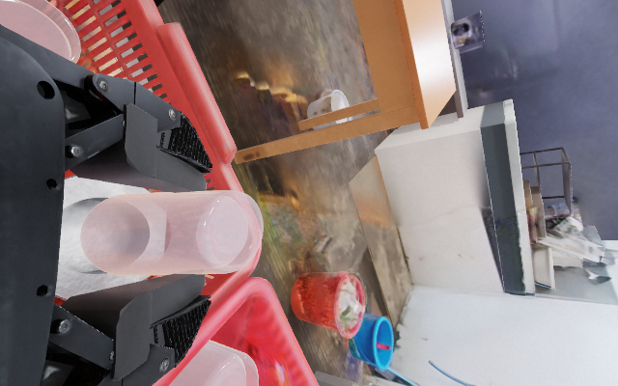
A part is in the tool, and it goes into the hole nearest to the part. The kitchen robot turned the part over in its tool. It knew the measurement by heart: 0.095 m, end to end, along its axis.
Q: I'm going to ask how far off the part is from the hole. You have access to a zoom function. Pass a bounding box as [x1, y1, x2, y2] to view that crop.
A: [0, 76, 310, 386]
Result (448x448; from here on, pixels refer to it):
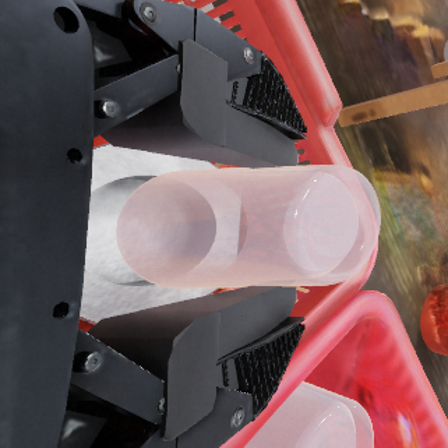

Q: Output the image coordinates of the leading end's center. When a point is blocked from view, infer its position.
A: (191, 227)

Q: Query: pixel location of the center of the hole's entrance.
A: (150, 229)

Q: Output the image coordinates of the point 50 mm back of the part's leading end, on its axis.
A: (265, 227)

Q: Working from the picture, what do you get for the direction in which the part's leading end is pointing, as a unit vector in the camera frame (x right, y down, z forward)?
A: [-0.90, 0.07, 0.43]

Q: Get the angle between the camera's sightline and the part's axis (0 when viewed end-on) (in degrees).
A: 33°

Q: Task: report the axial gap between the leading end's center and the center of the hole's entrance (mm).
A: 39 mm

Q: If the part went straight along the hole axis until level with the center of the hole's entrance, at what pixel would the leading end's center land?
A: (158, 228)

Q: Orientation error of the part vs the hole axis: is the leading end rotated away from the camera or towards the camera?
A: Towards

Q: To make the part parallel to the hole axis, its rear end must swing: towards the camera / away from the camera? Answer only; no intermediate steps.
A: Towards

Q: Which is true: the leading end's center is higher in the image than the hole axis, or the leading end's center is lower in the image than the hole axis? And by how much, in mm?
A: 0 mm

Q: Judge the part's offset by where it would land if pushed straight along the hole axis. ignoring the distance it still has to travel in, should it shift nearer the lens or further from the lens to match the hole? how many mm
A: nearer the lens, 3 mm

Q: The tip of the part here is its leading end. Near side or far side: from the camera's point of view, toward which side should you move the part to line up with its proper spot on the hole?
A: Near side
